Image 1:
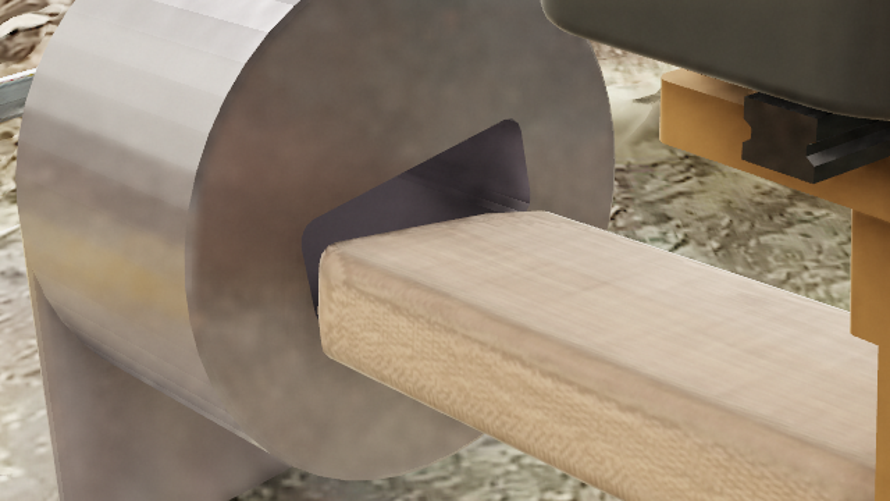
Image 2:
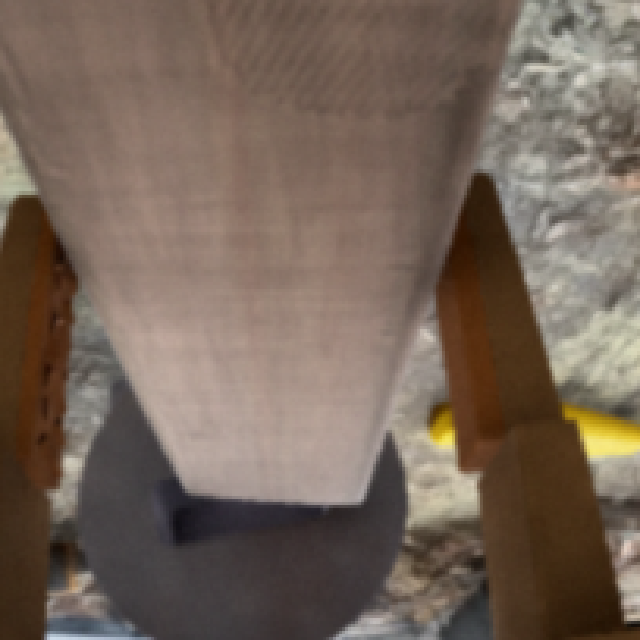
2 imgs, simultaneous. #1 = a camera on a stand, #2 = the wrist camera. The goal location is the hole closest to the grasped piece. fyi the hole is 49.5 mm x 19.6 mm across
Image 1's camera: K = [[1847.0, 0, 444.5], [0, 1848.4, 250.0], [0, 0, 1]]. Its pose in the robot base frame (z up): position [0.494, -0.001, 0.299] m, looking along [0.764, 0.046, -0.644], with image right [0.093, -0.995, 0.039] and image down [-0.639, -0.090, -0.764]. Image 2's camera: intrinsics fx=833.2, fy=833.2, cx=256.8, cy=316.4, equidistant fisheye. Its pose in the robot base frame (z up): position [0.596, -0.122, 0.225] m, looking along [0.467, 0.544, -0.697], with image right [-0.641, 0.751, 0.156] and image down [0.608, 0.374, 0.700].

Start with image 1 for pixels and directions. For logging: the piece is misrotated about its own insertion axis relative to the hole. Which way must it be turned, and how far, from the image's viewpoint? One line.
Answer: counterclockwise 16 degrees

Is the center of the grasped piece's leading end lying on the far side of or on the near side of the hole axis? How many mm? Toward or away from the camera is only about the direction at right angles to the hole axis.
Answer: 8 mm to the near side

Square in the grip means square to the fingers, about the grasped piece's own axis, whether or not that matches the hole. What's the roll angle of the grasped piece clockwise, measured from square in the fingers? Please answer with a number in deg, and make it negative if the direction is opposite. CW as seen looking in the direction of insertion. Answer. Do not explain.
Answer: +6

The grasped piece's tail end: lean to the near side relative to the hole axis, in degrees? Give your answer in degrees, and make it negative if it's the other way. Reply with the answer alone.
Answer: +1

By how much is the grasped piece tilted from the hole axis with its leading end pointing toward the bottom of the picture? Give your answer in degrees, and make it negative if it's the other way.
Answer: +1

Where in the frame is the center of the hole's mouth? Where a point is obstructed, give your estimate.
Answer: (421, 219)

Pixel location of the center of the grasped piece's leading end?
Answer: (410, 269)

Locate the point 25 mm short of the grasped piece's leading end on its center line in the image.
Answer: (511, 308)

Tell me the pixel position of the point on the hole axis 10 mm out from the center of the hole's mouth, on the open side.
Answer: (459, 233)

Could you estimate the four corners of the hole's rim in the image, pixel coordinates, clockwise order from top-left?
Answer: (295, 228), (517, 112), (534, 212), (320, 332)

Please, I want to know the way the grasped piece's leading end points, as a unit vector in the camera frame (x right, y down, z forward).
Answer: [-0.63, -0.23, 0.74]

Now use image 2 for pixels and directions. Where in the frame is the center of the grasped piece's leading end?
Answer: (276, 476)

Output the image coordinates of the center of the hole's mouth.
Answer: (239, 498)

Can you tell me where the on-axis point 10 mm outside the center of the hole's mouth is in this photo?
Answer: (237, 489)

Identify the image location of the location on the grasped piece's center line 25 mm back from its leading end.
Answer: (274, 450)

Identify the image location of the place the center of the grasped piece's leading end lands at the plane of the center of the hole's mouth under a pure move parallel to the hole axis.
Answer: (278, 485)

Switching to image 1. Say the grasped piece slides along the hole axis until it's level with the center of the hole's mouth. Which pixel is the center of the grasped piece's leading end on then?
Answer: (372, 254)
